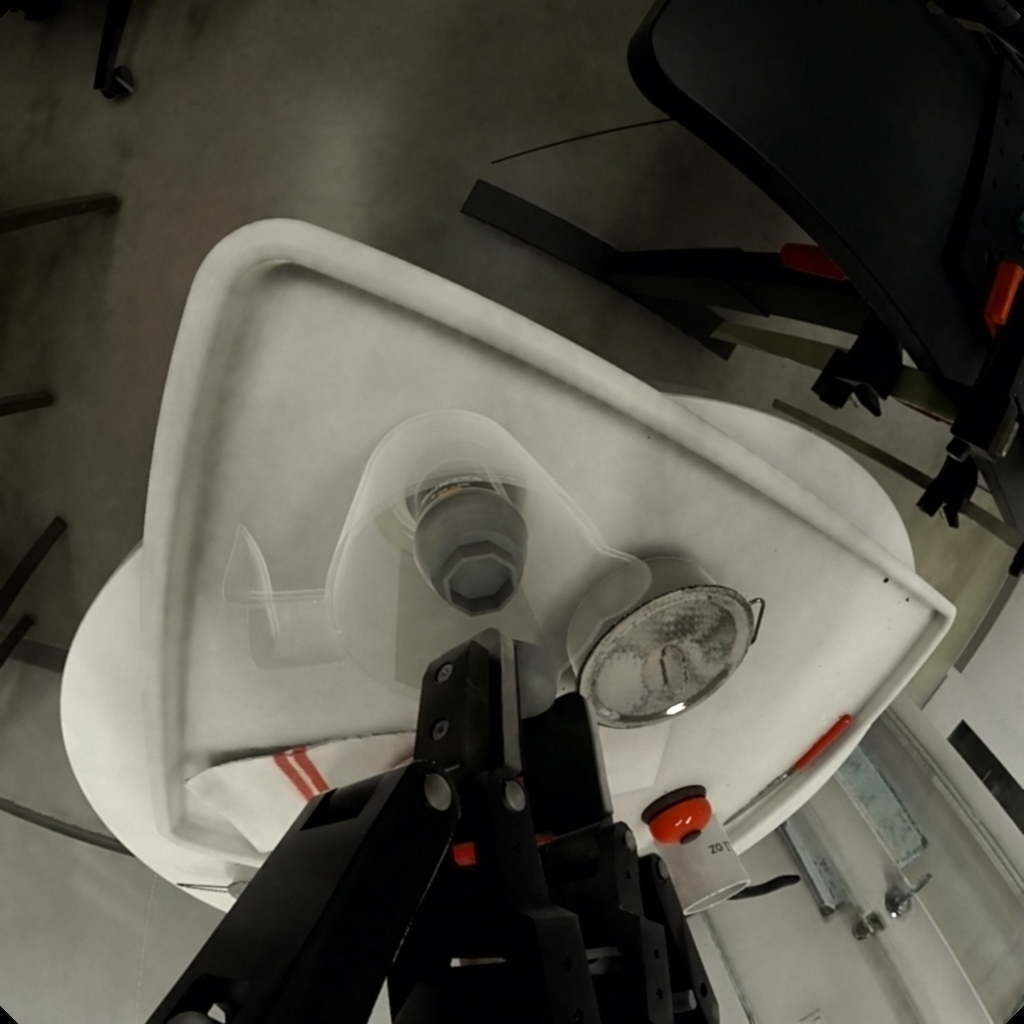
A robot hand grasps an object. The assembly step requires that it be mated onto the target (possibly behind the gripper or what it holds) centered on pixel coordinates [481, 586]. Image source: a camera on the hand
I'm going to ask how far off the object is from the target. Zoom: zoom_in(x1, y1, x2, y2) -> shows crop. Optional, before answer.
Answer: zoom_in(330, 440, 590, 700)
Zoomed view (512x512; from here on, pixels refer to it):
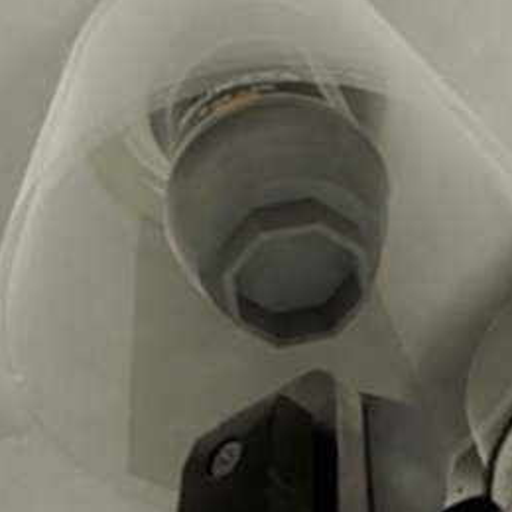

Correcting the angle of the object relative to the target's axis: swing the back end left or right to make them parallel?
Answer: Right

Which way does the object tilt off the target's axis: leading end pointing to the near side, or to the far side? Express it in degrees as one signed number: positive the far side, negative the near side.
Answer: -11

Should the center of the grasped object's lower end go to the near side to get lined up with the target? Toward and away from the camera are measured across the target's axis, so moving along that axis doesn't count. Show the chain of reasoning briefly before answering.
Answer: Leading end at (349, 449), target at (298, 288)
Gap along the axis ≈ 24.7 mm
Pushed straight on, it lands at (319, 340)
Its miss has a component of 55.7 px to the far side
Scale that way ≈ 4.97 px/mm
Offset = 55.7 / 4.97 = 11.2 mm
Answer: Yes

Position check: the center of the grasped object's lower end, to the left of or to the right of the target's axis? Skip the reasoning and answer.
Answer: Right

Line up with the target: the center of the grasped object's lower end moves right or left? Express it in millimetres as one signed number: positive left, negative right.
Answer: 1.2
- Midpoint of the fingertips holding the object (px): (366, 473)
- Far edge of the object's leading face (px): (368, 499)
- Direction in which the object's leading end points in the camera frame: [0.11, -0.66, 0.75]
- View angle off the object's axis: 60°
